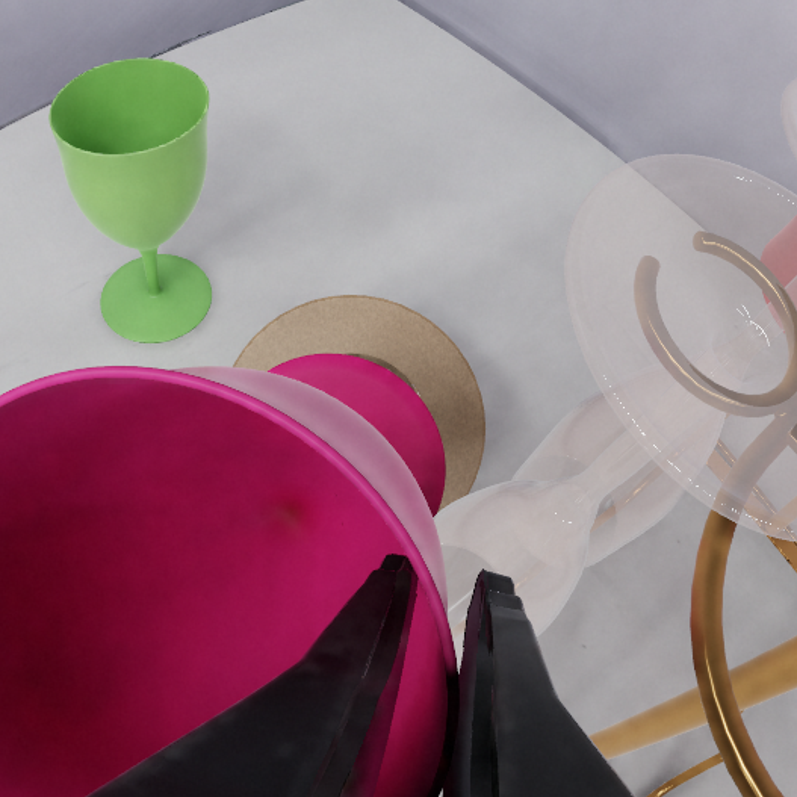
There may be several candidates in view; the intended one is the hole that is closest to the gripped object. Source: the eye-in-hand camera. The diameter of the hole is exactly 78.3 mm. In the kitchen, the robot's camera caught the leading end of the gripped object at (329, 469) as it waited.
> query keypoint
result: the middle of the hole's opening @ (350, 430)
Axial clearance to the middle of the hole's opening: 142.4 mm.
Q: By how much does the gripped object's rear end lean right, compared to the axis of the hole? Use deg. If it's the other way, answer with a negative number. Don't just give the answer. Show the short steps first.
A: Leading end at (329, 469)
50 mm back along its center line: (299, 501)
If it were straight, that would be at (317, 496)
The difference has a component of 18.0 px left
At about 3.74 px/mm, that's 18.0 / 3.74 = 4.8 mm
Its rear end leans asin(4.8 / 50) = 6° that way, so its leading end points right
Final answer: -6
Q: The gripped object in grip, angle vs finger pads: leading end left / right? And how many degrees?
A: left, 2°
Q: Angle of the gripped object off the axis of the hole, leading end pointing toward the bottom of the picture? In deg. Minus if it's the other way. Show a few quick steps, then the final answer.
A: Leading end at (329, 469)
50 mm back along its center line: (299, 501)
If it were straight, that would be at (317, 496)
The difference has a component of 5.2 px toward the bottom of the picture
At about 3.69 px/mm, that's 5.2 / 3.69 = 1.4 mm
Its rear end leans asin(1.4 / 50) = 2° that way, so its leading end points toward the top of the picture
Final answer: -2
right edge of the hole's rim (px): (427, 430)
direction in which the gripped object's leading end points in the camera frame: [0.14, -0.18, 0.97]
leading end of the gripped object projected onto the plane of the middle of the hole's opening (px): (346, 428)
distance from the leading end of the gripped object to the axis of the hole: 2.1 mm
